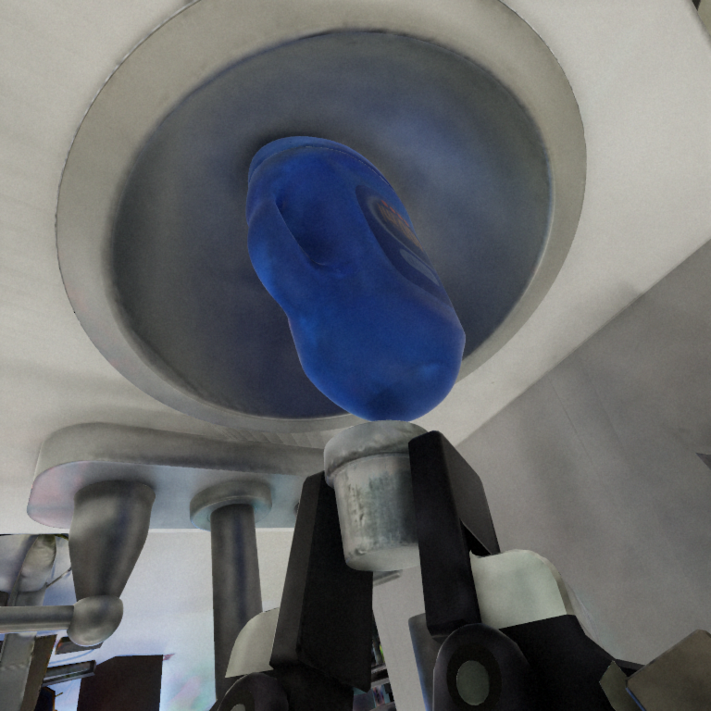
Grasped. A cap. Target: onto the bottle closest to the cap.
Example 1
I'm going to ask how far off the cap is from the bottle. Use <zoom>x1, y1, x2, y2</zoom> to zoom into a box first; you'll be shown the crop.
<zoom>210, 340, 520, 650</zoom>
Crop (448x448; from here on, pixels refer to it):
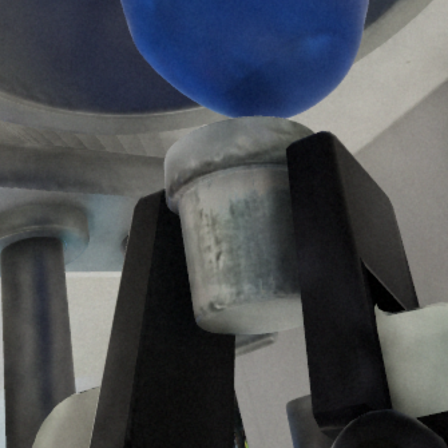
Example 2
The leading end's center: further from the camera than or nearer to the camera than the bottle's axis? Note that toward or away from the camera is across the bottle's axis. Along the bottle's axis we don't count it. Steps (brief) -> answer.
Leading end at x=242, y=156, bottle at x=276, y=94
Gap along the axis ≈ 10.4 mm
Pushed straight on, it lands at x=225, y=104
Its miss has a component of 7.6 px nearer to the camera
Scale that way ≈ 3.12 px/mm
Offset = 7.6 / 3.12 = 2.4 mm
So: nearer
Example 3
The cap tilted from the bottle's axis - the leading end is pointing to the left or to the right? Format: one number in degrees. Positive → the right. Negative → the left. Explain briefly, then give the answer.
Leading end at x=242, y=156
20 mm back along its center line: x=260, y=284
If it were straight, that would be at x=282, y=278
The difference has a component of 22.5 px to the left
At about 7.1 px/mm, that's 22.5 / 7.1 = 3.2 mm
Its tail end leans asin(3.2 / 20) = 9° that way, so its leading end points to the right
So: +9
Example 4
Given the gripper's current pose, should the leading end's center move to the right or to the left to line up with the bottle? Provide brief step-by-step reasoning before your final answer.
Leading end at x=242, y=156, bottle at x=276, y=94
Gap along the axis ≈ 10.4 mm
Pushed straight on, it lands at x=225, y=104
Its miss has a component of 51.1 px to the left
Scale that way ≈ 5.73 px/mm
Offset = 51.1 / 5.73 = 8.9 mm
So: right
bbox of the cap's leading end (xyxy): [164, 114, 320, 190]
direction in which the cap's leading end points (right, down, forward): [-0.09, -0.76, 0.64]
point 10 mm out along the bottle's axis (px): x=295, y=142
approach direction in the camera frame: [-0.24, -0.72, 0.65]
